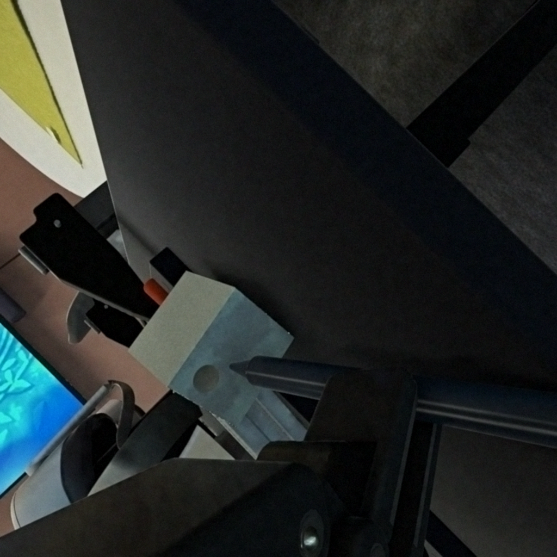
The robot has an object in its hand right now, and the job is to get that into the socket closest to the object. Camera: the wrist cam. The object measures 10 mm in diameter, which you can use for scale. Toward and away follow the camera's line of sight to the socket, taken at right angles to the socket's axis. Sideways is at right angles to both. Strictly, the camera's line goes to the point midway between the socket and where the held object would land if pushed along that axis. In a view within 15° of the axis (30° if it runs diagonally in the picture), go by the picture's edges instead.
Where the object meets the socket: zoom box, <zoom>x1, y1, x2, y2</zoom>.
<zoom>150, 310, 310, 470</zoom>
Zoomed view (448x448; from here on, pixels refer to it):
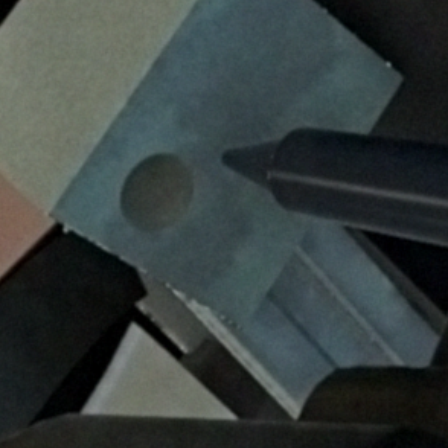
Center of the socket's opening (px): [157, 192]
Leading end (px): [226, 157]
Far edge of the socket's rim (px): [185, 210]
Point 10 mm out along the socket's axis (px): [193, 218]
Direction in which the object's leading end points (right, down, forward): [-0.69, 0.04, 0.73]
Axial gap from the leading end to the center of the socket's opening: 14.7 mm
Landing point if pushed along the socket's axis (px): [171, 123]
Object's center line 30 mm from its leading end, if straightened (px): [368, 246]
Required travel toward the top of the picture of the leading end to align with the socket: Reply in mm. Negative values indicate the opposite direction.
-8.4
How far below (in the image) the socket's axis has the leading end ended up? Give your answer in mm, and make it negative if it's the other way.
-8.4
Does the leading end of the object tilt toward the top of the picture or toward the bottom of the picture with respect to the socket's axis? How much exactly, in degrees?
Down, 13°
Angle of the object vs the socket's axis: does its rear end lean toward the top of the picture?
Yes
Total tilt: 13°
